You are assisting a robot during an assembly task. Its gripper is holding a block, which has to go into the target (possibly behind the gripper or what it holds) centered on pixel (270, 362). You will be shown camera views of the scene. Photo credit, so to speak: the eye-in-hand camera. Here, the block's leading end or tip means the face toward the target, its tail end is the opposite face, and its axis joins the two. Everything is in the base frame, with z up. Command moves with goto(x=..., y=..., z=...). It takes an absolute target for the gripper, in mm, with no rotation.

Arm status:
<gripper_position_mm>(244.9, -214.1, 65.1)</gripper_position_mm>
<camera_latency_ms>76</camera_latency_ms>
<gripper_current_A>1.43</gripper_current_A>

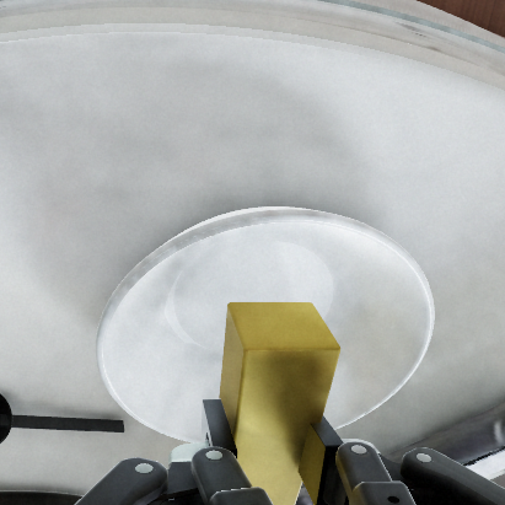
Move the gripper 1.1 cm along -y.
goto(x=244.9, y=-225.1, z=65.1)
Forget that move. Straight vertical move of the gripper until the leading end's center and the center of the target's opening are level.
goto(x=244.9, y=-214.1, z=48.4)
